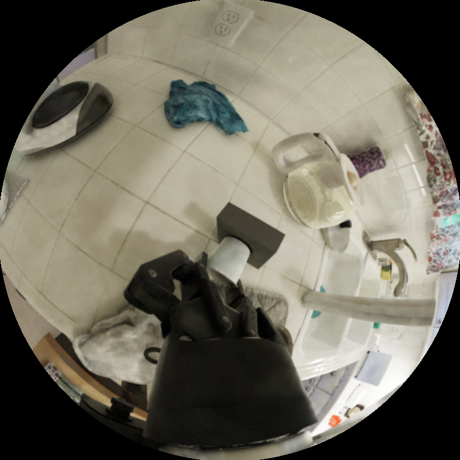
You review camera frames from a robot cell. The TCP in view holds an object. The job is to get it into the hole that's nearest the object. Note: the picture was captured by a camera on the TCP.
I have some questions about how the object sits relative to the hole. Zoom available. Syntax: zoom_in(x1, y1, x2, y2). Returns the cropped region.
zoom_in(170, 180, 270, 280)
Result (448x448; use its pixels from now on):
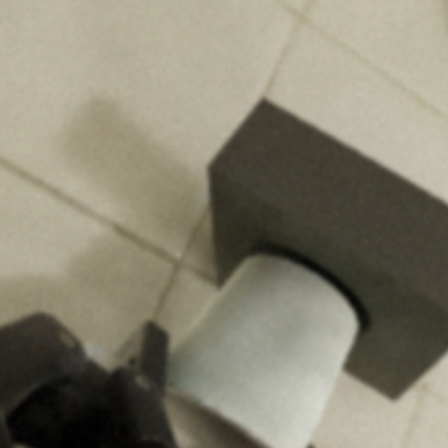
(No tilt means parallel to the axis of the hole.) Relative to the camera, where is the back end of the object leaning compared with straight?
Toward the camera
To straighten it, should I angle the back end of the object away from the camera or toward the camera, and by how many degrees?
Away from the camera, 5 degrees
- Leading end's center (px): (301,296)
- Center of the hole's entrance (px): (306,288)
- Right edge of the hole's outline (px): (368,330)
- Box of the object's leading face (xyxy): [244, 251, 360, 336]
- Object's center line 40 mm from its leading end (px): (223,419)
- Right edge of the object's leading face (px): (357,331)
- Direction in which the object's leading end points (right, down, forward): [0.50, -0.73, 0.46]
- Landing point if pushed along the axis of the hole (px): (306,288)
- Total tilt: 6°
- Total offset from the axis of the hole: 0.3 mm
